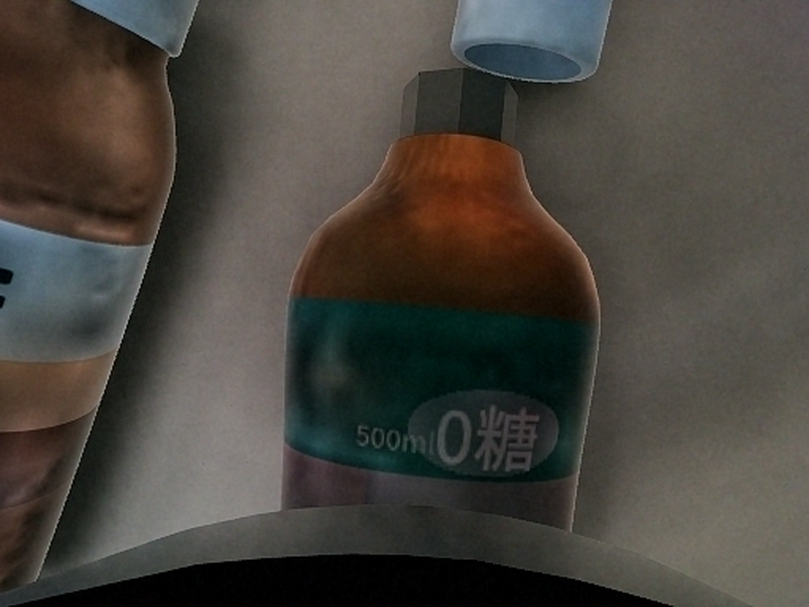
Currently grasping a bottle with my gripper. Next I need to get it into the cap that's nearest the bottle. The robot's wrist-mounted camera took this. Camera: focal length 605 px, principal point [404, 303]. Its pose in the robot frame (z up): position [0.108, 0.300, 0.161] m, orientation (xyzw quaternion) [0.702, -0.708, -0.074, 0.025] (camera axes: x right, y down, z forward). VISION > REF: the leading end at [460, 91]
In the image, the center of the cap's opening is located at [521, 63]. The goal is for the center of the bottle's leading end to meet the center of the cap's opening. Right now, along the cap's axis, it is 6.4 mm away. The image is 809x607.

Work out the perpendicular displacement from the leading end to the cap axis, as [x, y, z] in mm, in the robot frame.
[-2.2, -10.9, 5.9]
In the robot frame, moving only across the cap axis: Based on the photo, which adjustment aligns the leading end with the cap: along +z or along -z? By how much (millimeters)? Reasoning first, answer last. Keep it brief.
Move right ≈ 11.3 mm, along [-0.20, -0.98, 0.03]
Move to the far side ≈ -5.6 mm, along [-0.01, -0.02, -1.00]
z: 11.3 × 0.03 + -5.6 × -1.0 = 5.9 mm
Answer: +z, 5.9 mm
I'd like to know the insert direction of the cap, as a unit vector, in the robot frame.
[0.98, -0.20, -0.01]
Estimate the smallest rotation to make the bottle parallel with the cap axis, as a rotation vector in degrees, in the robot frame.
[-2, -10, -6]
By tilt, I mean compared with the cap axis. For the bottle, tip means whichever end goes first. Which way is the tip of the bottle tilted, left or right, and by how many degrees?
Left, 6 degrees
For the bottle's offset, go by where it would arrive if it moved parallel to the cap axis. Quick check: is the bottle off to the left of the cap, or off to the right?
It's off to the left.
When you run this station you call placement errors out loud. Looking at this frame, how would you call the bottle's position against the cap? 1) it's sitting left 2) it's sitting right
1
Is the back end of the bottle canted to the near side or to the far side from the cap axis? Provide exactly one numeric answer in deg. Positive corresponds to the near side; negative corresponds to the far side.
10
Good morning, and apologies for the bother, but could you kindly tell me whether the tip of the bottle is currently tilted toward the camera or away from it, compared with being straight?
Away
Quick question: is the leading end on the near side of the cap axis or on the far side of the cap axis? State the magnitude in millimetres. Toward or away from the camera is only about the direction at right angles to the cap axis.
Far side, 5.6 mm
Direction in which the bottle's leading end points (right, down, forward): [0.09, -1.00, 0.04]
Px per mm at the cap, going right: 5.0
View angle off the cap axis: 75°
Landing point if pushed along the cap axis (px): [466, 61]
